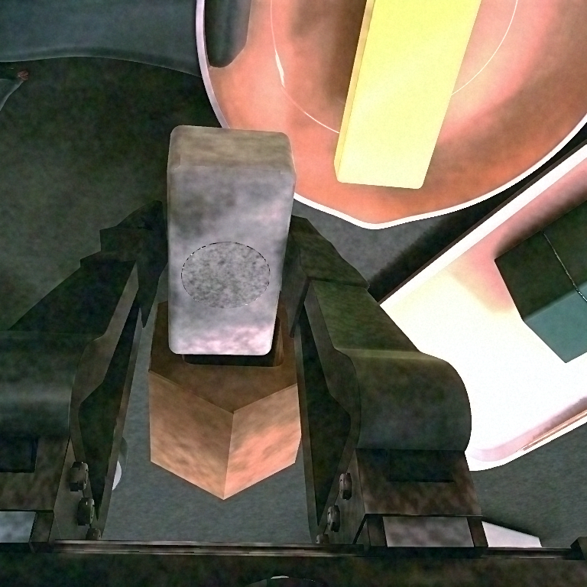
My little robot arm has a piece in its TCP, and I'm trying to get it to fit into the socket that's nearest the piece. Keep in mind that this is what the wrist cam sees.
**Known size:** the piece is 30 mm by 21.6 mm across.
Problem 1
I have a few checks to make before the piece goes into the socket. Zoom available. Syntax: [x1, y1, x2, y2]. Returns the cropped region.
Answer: [70, 100, 380, 410]
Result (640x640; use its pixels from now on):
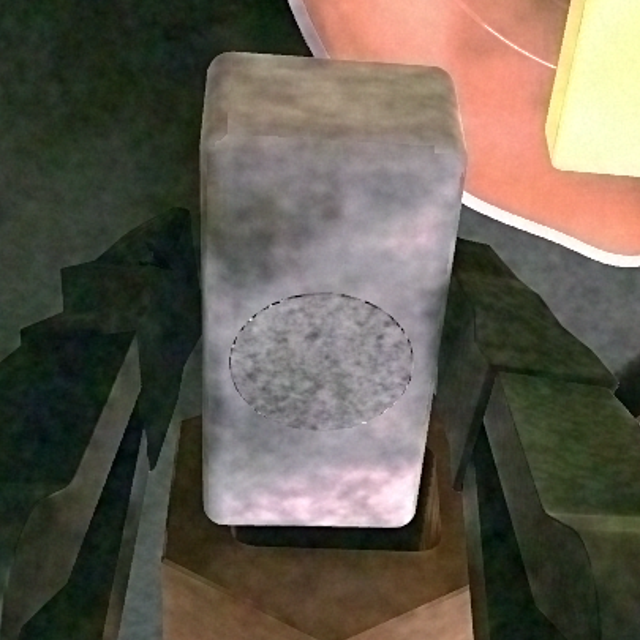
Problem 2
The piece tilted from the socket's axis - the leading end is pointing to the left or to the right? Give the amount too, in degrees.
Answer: right, 1°
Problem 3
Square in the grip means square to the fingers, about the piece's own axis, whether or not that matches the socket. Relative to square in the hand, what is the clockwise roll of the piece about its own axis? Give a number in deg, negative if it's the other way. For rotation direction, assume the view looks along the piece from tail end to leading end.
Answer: -1
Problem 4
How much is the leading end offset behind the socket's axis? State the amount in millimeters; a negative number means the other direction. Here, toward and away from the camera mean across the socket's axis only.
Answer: -1.8
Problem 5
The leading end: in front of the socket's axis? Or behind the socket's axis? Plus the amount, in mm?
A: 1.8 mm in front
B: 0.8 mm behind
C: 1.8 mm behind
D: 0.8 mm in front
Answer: A
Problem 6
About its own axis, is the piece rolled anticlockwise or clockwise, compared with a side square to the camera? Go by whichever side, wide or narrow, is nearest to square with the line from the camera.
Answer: anticlockwise
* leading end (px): [309, 480]
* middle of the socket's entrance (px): [337, 492]
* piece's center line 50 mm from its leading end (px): [328, 196]
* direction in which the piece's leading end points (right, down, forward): [-0.12, 0.73, 0.67]
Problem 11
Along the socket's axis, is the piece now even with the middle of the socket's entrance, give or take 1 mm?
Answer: no
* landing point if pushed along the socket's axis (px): [308, 498]
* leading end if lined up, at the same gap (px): [339, 474]
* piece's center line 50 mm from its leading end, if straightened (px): [332, 197]
